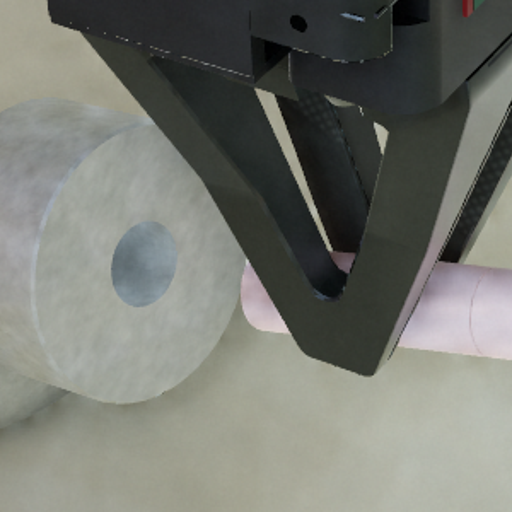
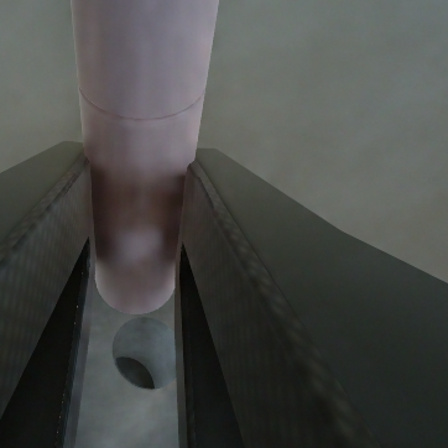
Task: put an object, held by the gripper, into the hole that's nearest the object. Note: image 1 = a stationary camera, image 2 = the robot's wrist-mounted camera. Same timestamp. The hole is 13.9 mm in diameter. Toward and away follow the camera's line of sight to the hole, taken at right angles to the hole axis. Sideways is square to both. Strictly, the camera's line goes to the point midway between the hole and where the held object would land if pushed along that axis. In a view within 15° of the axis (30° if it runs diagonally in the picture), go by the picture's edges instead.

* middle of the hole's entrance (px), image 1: (144, 264)
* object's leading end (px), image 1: (263, 287)
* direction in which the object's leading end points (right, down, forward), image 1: [-0.80, -0.08, 0.59]
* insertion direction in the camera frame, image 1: [-0.67, -0.18, 0.72]
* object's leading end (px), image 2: (135, 278)
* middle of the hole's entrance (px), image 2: (147, 351)
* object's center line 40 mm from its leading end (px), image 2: (141, 89)
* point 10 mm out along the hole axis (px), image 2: (161, 330)
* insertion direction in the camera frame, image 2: [-0.21, 0.62, 0.76]
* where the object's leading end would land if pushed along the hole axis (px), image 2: (114, 325)
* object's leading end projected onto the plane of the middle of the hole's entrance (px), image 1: (181, 265)
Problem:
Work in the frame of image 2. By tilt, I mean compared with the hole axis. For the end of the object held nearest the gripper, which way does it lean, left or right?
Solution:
left
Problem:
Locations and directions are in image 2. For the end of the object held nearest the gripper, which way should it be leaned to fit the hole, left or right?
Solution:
right
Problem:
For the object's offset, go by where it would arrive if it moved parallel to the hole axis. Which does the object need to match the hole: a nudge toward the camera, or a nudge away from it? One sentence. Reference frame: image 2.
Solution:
It needs a nudge toward the camera.
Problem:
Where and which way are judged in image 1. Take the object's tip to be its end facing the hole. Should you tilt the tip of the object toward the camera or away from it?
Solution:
away
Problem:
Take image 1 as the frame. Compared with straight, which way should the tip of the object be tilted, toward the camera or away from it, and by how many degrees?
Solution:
Away from the camera, 9°
